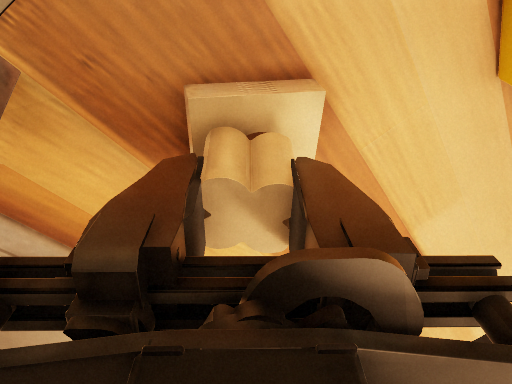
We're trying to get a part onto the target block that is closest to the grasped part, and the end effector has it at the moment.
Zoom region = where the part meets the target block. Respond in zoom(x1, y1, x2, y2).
zoom(90, 40, 390, 340)
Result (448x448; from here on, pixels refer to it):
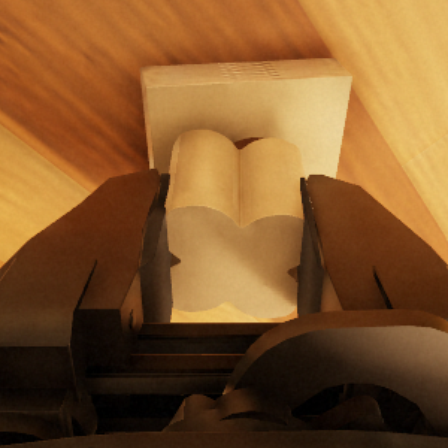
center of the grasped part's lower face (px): [233, 184]
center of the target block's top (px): [250, 170]
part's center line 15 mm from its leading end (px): [234, 227]
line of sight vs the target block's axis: 38.4°
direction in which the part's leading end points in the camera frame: [-0.03, -0.61, 0.79]
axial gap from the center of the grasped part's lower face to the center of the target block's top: 5.3 mm
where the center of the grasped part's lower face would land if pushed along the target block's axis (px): [227, 170]
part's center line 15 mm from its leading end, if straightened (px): [253, 229]

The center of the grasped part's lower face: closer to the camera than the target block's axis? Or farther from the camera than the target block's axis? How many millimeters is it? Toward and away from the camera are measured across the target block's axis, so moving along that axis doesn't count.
2.7 mm closer

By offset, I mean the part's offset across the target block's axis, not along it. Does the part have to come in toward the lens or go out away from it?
out

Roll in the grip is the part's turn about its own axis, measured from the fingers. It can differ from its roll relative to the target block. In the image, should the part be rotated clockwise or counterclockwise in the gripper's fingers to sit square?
counterclockwise

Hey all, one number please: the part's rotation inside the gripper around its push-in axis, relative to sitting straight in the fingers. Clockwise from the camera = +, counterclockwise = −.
7.2°

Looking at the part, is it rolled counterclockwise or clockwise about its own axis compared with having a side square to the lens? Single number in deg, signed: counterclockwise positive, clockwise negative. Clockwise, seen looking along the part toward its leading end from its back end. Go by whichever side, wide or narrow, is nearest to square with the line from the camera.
-8.2

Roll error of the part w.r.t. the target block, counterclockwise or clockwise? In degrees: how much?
6.8° clockwise

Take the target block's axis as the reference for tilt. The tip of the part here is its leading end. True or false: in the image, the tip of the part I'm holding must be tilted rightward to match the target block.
False

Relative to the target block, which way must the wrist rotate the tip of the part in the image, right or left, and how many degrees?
Left, 12.2 degrees

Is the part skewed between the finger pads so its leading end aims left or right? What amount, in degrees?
0.1° left

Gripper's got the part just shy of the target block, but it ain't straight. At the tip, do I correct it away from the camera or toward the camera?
Toward
